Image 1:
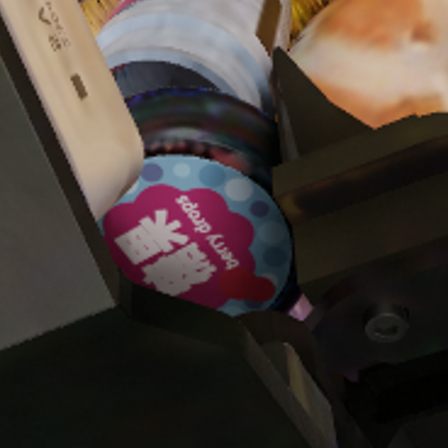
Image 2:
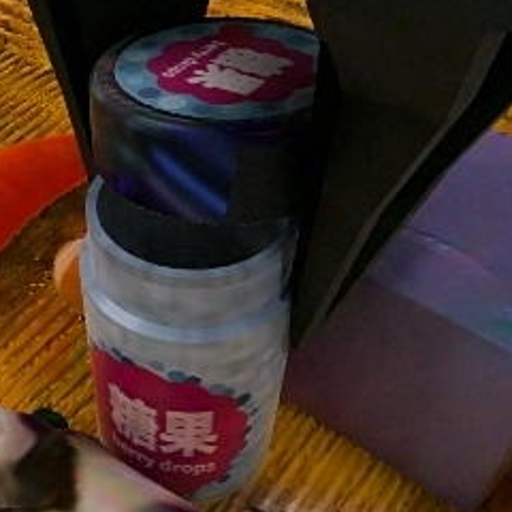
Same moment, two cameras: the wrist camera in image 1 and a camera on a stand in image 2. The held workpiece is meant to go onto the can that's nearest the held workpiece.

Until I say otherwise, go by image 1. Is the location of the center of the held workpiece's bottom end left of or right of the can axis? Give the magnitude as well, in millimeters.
9.2 mm right
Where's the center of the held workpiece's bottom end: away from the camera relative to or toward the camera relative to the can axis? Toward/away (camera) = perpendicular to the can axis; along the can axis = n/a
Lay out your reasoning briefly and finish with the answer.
Image 1: leading end at (186, 197), can at (156, 142)
Image 2: leading end at (222, 150), can at (191, 201)
Let g be the gap along the axis, d the offset away from image 1's camera, and s the offset to the right in image 1
s ≈ 9.2 mm
In image 1 it looks 7.4 mm out along the axis: 0.51 g + 0.86 d - 0.04 s = 7.4
In image 2 it looks 9.8 mm out along the axis: 0.76 g + 0.06 d + 0.64 s = 9.8
Solving: g = 4.7 mm, d = 6.3 mm
=> away
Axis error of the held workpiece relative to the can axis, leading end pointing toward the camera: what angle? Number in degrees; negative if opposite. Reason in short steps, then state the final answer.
Leading end at (186, 197)
10 mm back along its center line: (182, 227)
If it were straight, that would be at (177, 225)
The difference has a component of 0.0 px away from the camera
At about 4.48 px/mm, that's 0.0 / 4.48 = 0.0 mm
Its rear end leans asin(0.0 / 10) = 0° that way
=> 0
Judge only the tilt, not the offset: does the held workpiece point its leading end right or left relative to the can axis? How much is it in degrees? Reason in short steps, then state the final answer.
Leading end at (186, 197)
10 mm back along its center line: (182, 227)
If it were straight, that would be at (177, 225)
The difference has a component of 6.0 px right
At about 5.36 px/mm, that's 6.0 / 5.36 = 1.1 mm
Its rear end leans asin(1.1 / 10) = 6° that way, so its leading end points left
=> 6° left
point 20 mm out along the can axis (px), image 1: (134, 195)
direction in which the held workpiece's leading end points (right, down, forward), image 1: [0.09, -0.39, 0.92]
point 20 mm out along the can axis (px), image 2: (195, 110)
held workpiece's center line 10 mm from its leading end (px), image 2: (225, 102)
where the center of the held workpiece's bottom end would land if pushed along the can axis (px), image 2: (221, 169)
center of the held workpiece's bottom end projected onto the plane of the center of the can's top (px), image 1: (190, 185)
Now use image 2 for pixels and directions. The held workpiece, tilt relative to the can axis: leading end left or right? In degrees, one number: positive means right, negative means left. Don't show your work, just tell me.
1
